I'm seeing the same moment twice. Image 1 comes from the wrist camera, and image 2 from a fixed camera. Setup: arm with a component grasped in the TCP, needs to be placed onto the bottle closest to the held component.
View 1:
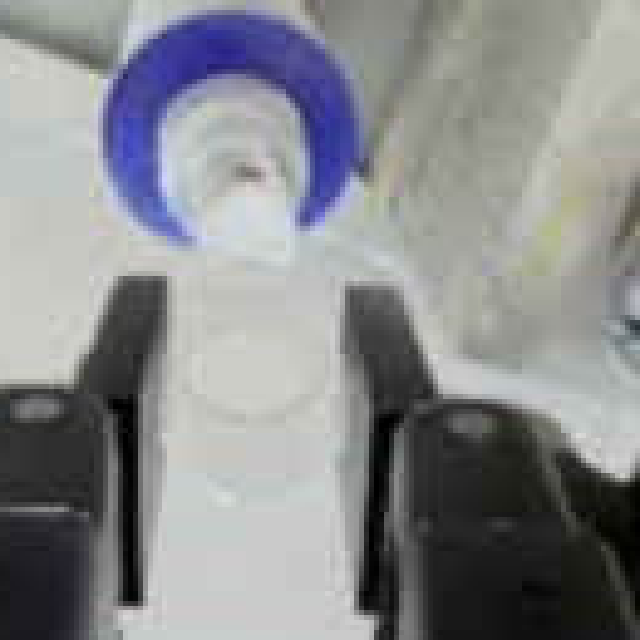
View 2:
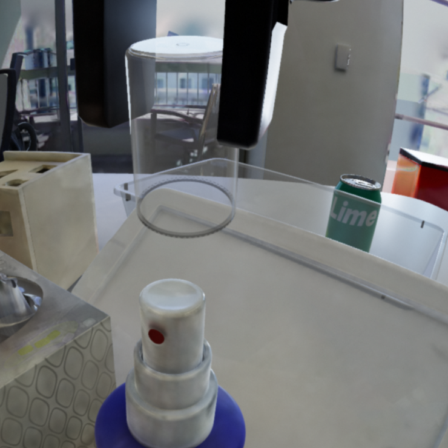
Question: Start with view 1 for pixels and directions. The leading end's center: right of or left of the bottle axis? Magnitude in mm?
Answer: Left, 1.3 mm
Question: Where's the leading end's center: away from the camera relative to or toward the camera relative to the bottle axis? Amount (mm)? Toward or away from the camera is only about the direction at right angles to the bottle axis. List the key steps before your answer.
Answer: View 1: leading end at (250, 342), bottle at (246, 237)
View 2: leading end at (186, 205), bottle at (172, 294)
Let g be the gap along the axis, d the offset away from view 1's camera, and s the offset to the right in view 1
s ≈ -1.3 mm
In view 1 it looks 14.4 mm out along the axis: 0.37 g + 0.93 d + 0.01 s = 14.4
In view 2 it looks 20.4 mm out along the axis: 0.82 g + 0.56 d + 0.12 s = 20.4
Solving: g = 19.9 mm, d = 7.6 mm
=> Away, 7.6 mm
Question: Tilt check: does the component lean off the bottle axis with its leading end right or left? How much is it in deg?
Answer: Right, 1 degree
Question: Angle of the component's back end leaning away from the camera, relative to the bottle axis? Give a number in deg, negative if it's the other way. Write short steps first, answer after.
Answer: If it were straight, the component would be seen about 27° from end-on
It's seen about 12° from end-on
Its back end leans 27 - 12 = 15° toward the camera, so its leading end points away from the camera
=> -15
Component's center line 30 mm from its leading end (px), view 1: (252, 398)
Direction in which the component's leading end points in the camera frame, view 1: [-0.07, -0.22, 0.97]
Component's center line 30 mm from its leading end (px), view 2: (183, 79)
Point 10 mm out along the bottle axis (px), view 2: (173, 258)
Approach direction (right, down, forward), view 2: [0.01, 0.86, 0.51]
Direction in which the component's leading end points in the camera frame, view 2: [0.06, 0.70, 0.71]
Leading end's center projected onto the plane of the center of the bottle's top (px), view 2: (183, 278)
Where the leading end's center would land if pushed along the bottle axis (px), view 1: (243, 284)
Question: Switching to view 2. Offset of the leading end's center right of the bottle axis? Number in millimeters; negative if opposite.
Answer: 2.7
